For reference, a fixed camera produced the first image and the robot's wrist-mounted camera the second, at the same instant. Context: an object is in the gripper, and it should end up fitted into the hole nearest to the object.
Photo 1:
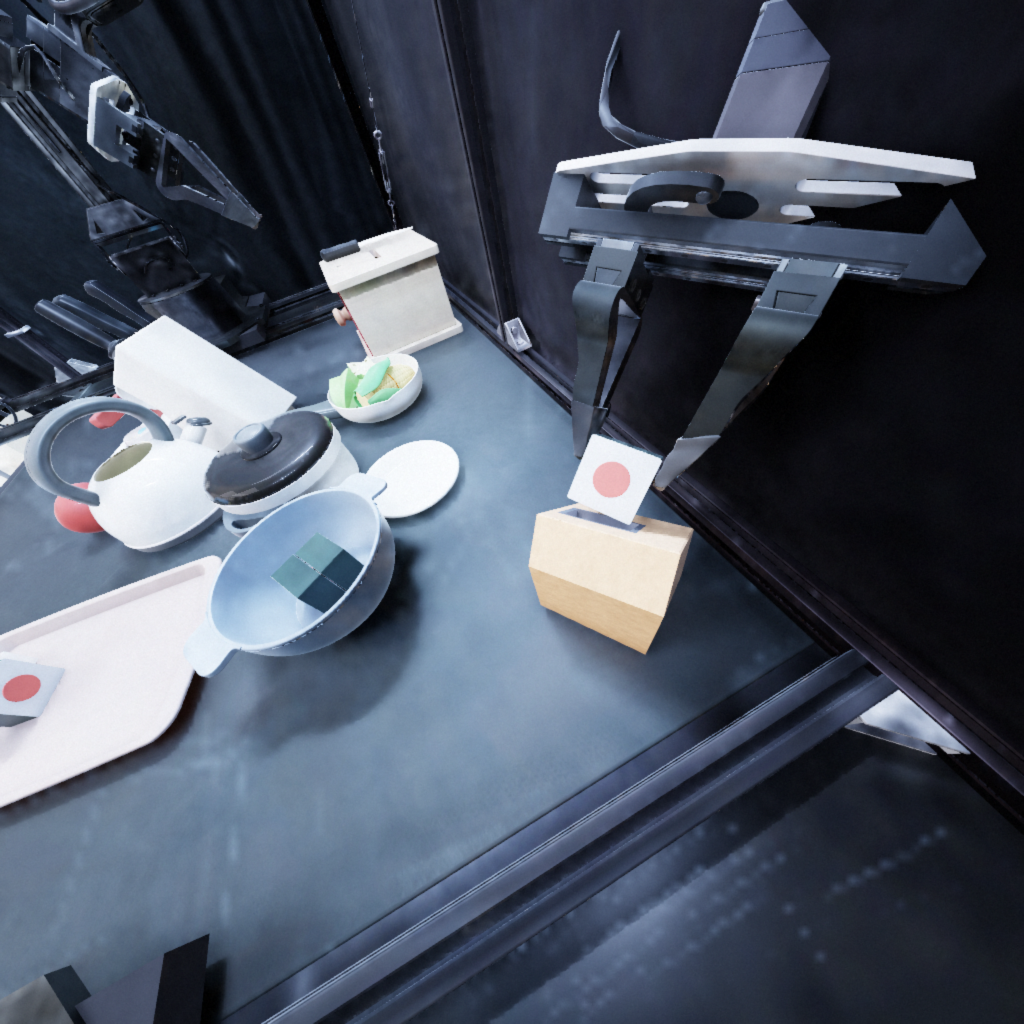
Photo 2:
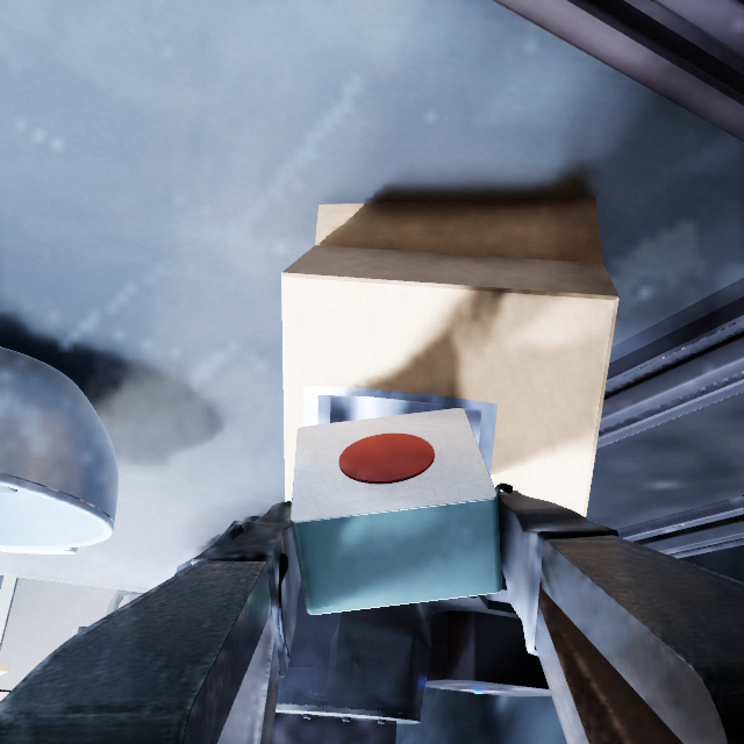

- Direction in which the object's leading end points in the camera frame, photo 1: [-0.30, 0.88, 0.36]
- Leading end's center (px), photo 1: [600, 507]
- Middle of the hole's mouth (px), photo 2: [396, 444]
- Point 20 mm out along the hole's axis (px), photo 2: [382, 488]
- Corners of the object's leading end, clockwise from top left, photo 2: [297, 426], [463, 407], [469, 487], [310, 506]
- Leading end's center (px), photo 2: [385, 457]

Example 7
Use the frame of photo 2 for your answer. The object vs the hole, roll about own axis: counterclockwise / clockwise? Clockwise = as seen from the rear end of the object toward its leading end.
Counterclockwise

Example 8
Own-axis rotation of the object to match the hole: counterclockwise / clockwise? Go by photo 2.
Clockwise

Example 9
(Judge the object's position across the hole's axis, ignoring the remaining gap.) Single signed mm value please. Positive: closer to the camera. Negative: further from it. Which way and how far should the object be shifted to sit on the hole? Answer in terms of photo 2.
1

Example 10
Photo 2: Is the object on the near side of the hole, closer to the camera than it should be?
No
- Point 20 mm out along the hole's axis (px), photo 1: [608, 483]
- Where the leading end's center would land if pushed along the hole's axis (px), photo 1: [598, 518]
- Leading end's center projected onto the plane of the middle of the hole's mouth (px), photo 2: [389, 445]

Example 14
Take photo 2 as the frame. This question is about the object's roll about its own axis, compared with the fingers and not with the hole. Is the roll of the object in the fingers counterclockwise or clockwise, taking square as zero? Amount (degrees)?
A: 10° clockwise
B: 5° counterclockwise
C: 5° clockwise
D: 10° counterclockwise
B
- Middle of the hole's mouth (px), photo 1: [601, 518]
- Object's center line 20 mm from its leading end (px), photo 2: [392, 508]
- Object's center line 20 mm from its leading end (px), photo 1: [615, 473]
